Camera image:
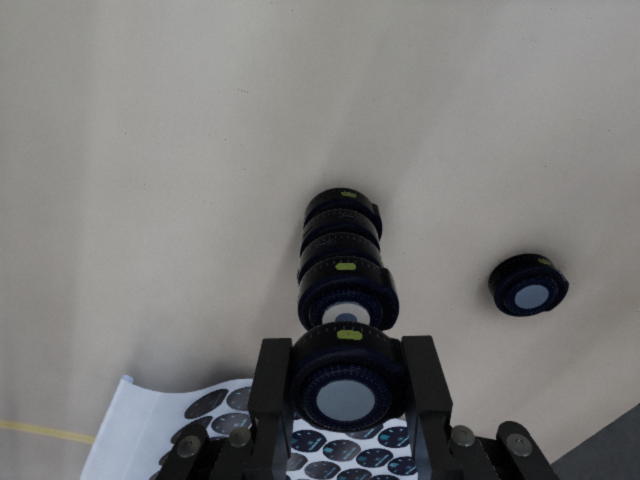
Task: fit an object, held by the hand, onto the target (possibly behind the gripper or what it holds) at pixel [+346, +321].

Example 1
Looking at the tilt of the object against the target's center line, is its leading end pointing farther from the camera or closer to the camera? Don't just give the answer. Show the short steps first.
If it were straight, the object would be seen about 52° from end-on
It's seen about 45° from end-on
Its rear end leans 52 - 45 = 7° closer to the camera, so its leading end points farther from the camera
Final answer: Farther
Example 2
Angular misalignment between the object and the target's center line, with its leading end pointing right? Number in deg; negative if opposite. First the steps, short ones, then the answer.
Leading end at (348, 363)
10 mm back along its center line: (349, 394)
If it were straight, that would be at (349, 397)
The difference has a component of 0.6 px left
At about 4.13 px/mm, that's 0.6 / 4.13 = 0.1 mm
Its rear end leans asin(0.1 / 10) = 1° that way, so its leading end points right
Final answer: +1
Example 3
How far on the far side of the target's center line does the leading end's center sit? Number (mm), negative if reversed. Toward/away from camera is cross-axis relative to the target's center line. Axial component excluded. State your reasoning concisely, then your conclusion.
Leading end at (348, 363), target at (346, 321)
Gap along the axis ≈ 16.0 mm
Pushed straight on, it lands at (345, 319)
Its miss has a component of 2.5 px closer to the camera
Scale that way ≈ 2.38 px/mm
Offset = 2.5 / 2.38 = 1.1 mm
Final answer: -1.1
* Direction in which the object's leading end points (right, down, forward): [0.04, -0.47, 0.88]
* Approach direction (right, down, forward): [0.01, -0.58, 0.82]
